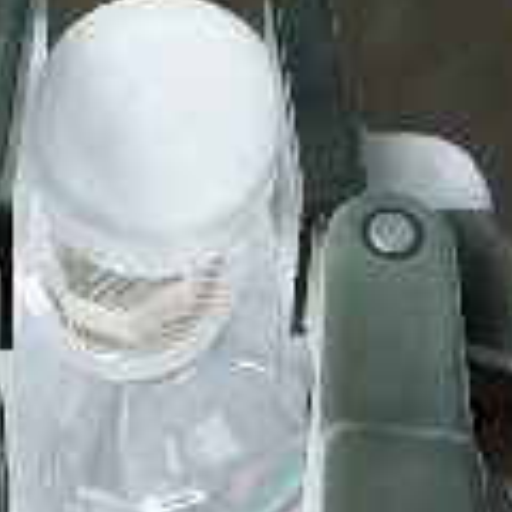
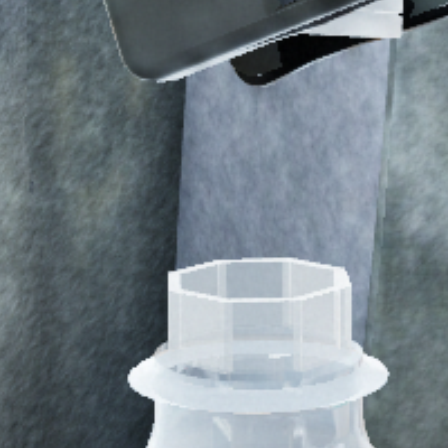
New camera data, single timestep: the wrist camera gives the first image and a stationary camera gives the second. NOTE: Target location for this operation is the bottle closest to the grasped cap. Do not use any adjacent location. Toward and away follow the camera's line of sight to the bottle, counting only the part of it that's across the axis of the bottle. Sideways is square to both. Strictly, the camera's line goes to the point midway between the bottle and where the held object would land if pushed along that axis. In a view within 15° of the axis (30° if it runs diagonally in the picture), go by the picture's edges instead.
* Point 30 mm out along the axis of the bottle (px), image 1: [91, 146]
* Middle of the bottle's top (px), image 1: [123, 230]
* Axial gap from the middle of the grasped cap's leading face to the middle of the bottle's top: 29 mm
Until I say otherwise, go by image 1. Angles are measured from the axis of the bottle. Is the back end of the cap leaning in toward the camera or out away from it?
toward
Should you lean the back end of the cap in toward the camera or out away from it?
away
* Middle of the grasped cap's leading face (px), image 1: [156, 147]
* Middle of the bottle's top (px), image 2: [257, 279]
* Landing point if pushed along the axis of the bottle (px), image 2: [284, 265]
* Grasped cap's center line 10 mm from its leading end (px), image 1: [159, 114]
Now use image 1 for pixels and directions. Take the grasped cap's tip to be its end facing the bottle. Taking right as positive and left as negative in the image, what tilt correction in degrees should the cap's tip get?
7°
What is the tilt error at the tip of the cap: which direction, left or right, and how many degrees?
Left, 7°
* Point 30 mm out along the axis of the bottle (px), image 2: [257, 32]
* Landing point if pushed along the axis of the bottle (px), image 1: [179, 229]
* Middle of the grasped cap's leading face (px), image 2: [284, 31]
